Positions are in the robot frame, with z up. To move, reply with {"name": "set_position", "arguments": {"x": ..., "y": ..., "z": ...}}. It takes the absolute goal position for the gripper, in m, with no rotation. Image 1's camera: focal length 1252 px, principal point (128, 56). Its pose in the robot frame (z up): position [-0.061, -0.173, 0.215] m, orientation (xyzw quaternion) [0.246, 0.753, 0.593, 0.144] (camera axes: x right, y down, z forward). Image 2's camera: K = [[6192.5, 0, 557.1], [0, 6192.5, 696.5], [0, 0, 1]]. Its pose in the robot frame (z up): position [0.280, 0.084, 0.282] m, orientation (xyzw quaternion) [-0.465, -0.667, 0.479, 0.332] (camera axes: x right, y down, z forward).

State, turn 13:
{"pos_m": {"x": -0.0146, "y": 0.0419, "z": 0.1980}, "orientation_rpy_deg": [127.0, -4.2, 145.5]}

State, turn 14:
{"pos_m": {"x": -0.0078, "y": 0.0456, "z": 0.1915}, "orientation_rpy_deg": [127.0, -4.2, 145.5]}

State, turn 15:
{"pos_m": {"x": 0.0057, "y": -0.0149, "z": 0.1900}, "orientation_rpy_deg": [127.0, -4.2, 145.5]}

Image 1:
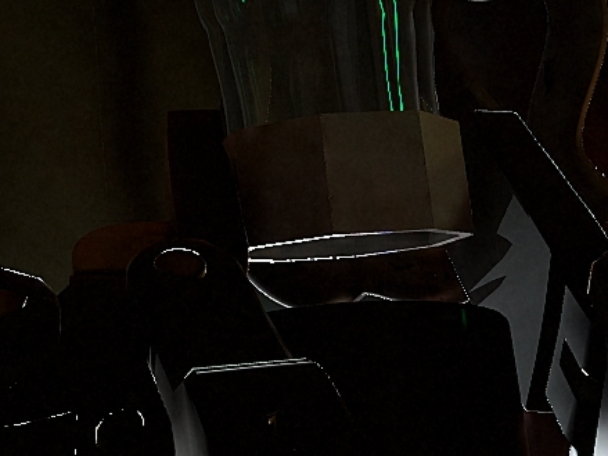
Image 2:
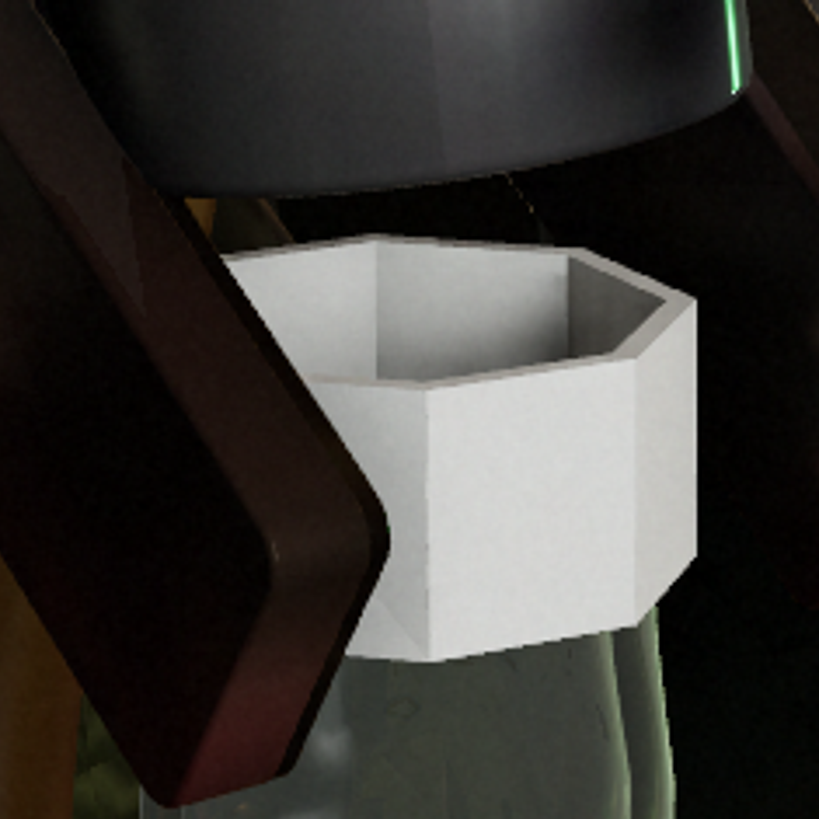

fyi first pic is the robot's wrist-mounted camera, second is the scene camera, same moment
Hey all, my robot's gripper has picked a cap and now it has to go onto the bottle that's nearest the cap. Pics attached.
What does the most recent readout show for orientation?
[127.0, -4.2, 145.5]
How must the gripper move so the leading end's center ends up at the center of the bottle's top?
{"name": "set_position", "arguments": {"x": 0.0057, "y": -0.0157, "z": 0.1806}}
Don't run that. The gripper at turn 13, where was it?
{"x": -0.0146, "y": 0.0419, "z": 0.1980}
